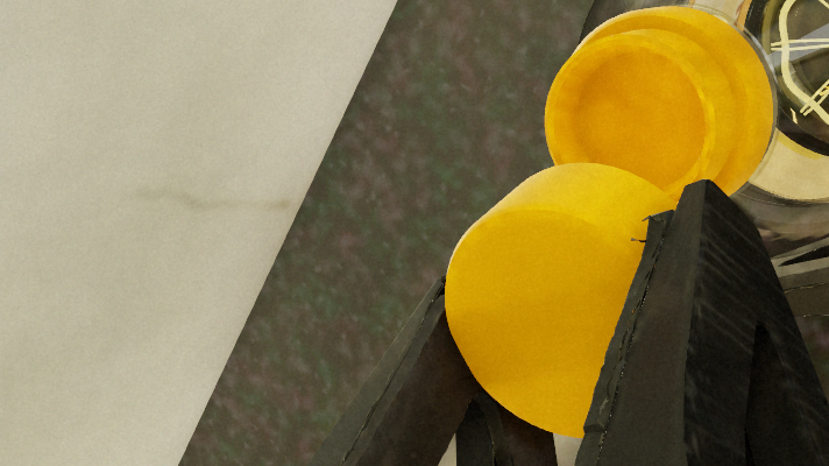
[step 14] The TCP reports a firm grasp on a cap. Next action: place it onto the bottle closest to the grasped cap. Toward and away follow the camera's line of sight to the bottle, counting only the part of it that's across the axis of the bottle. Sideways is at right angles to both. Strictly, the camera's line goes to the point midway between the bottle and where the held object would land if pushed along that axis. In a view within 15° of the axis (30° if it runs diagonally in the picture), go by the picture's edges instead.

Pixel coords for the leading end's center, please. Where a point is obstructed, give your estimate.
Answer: (600, 277)
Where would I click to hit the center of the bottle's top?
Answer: (626, 126)
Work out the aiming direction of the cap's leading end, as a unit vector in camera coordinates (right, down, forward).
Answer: [0.39, -0.36, 0.85]
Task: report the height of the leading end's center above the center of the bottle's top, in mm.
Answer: 21 mm
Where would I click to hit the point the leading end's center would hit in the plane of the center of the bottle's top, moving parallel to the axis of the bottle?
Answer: (657, 238)
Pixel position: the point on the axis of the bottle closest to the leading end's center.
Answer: (564, 147)
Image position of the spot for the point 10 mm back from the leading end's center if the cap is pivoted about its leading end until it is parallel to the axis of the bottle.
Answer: (567, 300)
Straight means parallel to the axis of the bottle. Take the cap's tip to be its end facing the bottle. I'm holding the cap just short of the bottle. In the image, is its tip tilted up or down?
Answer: Up
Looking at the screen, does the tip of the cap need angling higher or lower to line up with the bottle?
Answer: Lower
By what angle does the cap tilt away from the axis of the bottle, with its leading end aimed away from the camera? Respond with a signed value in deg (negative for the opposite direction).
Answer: -7
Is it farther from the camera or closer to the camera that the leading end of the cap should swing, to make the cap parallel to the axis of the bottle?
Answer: farther
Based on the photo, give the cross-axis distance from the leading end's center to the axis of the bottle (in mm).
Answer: 16 mm
